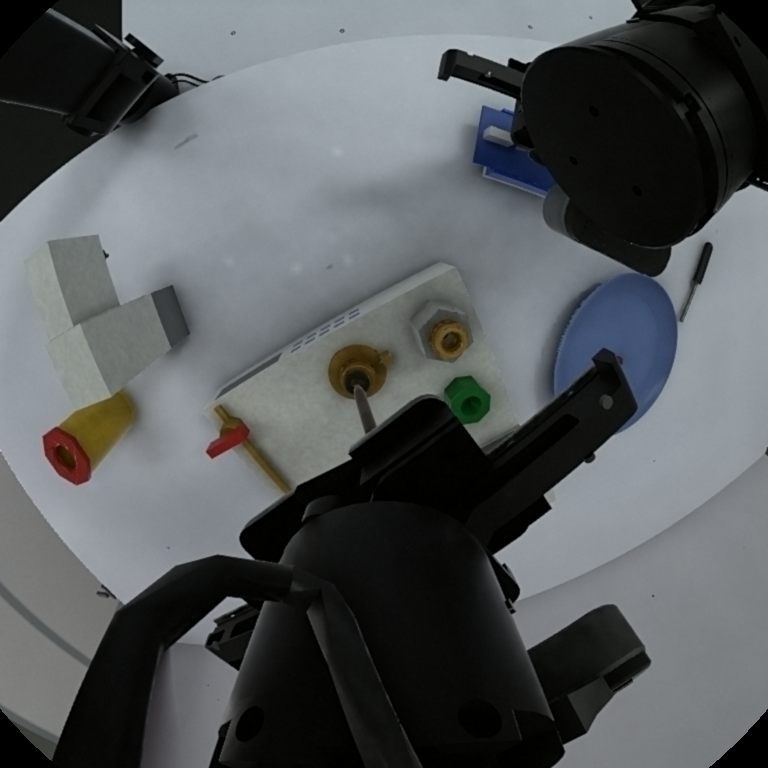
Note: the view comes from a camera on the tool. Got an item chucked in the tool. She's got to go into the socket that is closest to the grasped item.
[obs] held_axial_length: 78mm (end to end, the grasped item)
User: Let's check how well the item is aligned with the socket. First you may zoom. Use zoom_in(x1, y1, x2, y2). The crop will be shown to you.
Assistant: zoom_in(290, 340, 390, 440)
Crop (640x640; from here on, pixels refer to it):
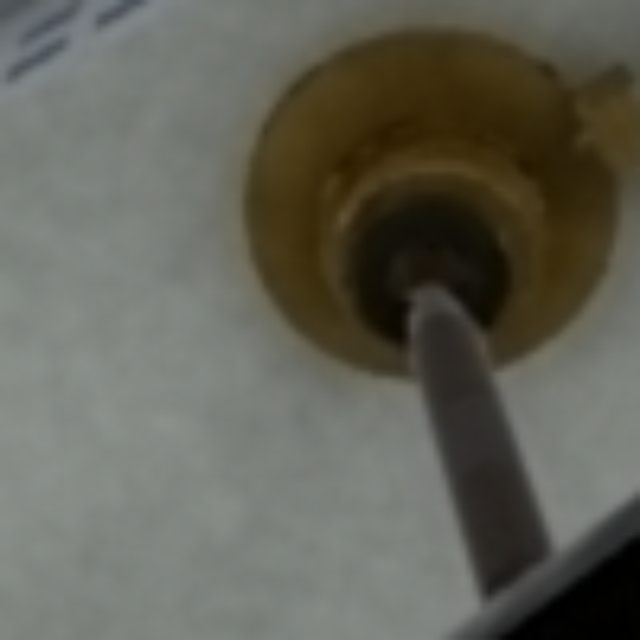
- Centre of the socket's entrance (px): (428, 284)
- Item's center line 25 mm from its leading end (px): (465, 411)
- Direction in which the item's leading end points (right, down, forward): [-0.21, -0.44, 0.88]
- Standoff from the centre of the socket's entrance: 2 mm
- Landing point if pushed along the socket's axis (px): (429, 289)
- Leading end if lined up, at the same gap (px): (429, 294)
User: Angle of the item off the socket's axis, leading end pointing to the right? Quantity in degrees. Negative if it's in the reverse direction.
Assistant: -6
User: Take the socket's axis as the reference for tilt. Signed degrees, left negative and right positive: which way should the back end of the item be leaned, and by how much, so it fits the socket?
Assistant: -6°
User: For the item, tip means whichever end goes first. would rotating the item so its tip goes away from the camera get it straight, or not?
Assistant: yes
